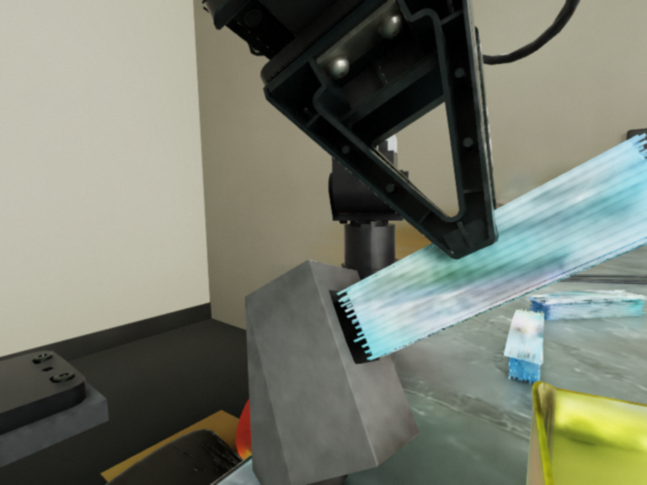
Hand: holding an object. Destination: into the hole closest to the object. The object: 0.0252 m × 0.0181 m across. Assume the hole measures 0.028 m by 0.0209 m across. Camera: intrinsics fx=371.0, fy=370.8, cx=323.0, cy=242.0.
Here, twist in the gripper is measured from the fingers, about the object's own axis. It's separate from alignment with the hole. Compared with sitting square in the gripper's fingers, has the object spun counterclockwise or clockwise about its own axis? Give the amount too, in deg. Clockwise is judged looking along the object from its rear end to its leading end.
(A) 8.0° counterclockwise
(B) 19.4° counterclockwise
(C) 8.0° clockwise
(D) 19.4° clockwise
C

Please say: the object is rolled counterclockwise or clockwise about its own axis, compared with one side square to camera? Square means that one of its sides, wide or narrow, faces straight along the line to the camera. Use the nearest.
Clockwise

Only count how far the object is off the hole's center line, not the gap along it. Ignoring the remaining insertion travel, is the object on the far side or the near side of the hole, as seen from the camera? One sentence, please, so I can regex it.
It is on the near side.

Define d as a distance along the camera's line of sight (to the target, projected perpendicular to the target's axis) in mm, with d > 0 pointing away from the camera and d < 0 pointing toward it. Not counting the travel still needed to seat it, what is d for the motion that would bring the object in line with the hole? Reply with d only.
3

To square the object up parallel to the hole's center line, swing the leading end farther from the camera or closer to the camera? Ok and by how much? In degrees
Farther, 1.4°

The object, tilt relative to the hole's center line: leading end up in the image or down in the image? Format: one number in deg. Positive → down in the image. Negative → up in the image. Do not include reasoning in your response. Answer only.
+0.9

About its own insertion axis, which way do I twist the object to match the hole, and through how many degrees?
Clockwise, through 2.5 degrees.
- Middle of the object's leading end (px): (358, 326)
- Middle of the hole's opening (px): (354, 325)
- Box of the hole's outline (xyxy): [328, 289, 380, 365]
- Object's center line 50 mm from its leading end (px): (490, 264)
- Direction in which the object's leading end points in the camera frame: [-0.78, 0.48, 0.40]
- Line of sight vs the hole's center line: 63.4°
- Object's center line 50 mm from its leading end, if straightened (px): (491, 266)
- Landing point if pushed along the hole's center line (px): (352, 329)
